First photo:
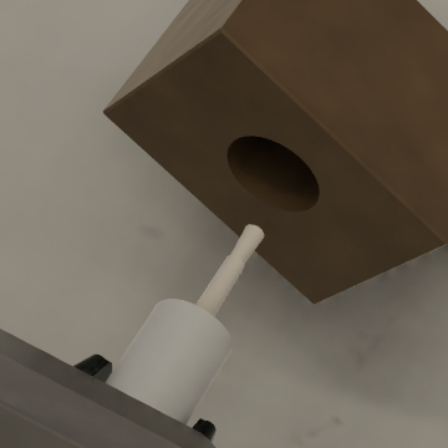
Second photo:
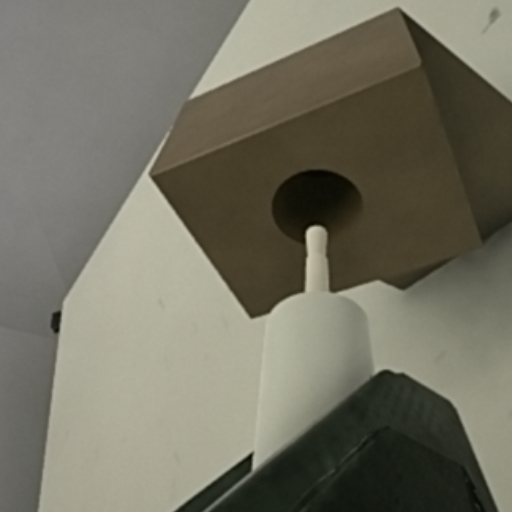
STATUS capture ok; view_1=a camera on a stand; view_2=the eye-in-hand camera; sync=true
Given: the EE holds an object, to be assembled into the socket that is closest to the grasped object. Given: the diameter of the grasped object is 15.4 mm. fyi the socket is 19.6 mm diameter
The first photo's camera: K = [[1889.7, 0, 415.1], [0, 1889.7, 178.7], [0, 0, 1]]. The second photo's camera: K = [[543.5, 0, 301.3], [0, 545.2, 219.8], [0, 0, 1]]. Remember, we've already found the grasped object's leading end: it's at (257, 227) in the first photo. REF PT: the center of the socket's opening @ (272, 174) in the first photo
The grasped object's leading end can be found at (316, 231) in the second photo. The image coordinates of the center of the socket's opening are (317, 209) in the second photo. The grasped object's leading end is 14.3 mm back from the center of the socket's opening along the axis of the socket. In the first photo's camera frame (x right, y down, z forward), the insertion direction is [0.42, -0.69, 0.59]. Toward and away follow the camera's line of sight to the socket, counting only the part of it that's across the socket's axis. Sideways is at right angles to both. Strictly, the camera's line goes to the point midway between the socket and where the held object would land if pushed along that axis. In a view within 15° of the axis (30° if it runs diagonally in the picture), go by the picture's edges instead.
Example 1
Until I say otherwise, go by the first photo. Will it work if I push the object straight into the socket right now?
Not yet. Move the object 3 mm left and 4 mm to the far side. Then guide it straight in.
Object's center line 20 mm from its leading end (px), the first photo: (206, 308)
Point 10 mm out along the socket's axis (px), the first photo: (248, 211)
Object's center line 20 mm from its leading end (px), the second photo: (317, 307)
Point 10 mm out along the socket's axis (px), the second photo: (317, 238)
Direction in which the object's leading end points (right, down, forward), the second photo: [0.01, -0.57, 0.82]
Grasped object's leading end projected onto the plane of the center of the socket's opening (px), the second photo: (317, 189)
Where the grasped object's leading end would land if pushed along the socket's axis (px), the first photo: (293, 173)

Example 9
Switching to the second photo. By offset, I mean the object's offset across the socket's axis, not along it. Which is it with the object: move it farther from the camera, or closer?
Move it farther from the camera, 5 mm.

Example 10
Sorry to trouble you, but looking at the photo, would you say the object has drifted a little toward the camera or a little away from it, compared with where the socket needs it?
toward
